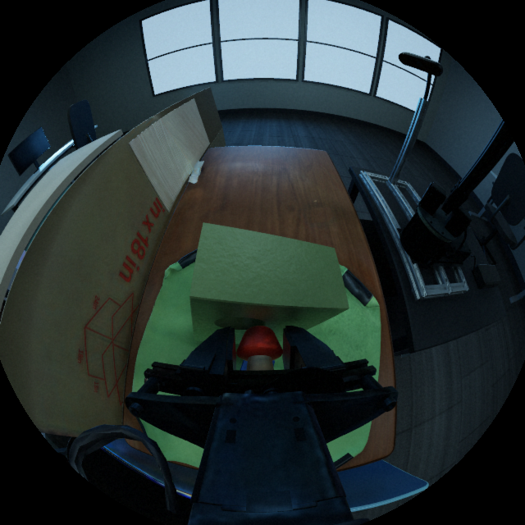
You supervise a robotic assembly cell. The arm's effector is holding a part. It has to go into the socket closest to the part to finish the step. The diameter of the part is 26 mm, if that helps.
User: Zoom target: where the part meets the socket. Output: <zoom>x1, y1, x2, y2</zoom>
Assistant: <zoom>180, 260, 320, 400</zoom>
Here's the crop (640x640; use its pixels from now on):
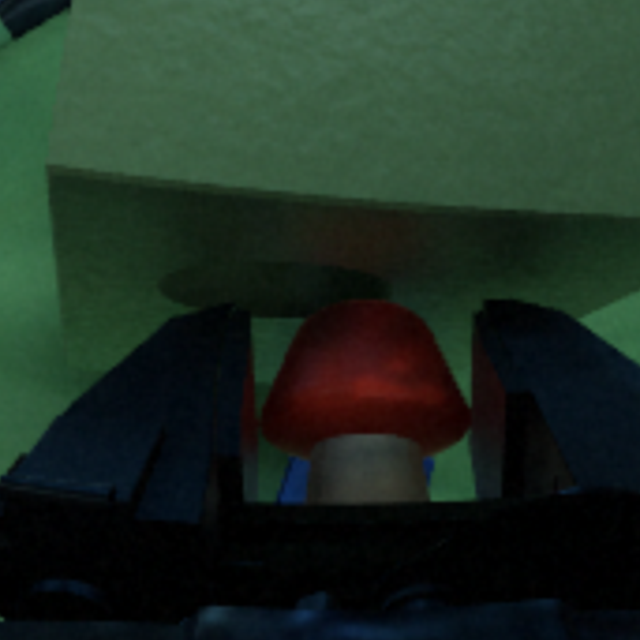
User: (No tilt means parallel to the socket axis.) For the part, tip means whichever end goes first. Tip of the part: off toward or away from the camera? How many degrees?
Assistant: Away, 14.6°
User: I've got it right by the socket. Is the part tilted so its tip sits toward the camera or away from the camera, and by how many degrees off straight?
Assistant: Tip away from the camera, 14.6°
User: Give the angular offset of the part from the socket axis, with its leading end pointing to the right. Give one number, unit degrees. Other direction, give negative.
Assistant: +0.8
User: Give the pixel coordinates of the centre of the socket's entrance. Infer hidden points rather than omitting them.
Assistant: x=275, y=293
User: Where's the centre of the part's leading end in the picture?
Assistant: x=362, y=316
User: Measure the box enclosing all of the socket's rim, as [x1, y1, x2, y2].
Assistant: [156, 261, 394, 318]
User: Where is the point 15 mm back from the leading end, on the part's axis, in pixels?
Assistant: x=365, y=421
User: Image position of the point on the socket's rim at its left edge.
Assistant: x=158, y=290
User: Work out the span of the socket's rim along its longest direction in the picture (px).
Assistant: 237
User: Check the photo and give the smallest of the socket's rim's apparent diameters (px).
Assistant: 57
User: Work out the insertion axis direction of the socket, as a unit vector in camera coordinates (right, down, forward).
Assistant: [-0.03, -0.85, 0.53]
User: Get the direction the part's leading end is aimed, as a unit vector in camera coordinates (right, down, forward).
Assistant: [-0.03, -0.68, 0.73]
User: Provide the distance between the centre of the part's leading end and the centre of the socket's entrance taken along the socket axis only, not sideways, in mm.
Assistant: 3.3
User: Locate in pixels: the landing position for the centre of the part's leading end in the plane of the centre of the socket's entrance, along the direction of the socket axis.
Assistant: x=362, y=292
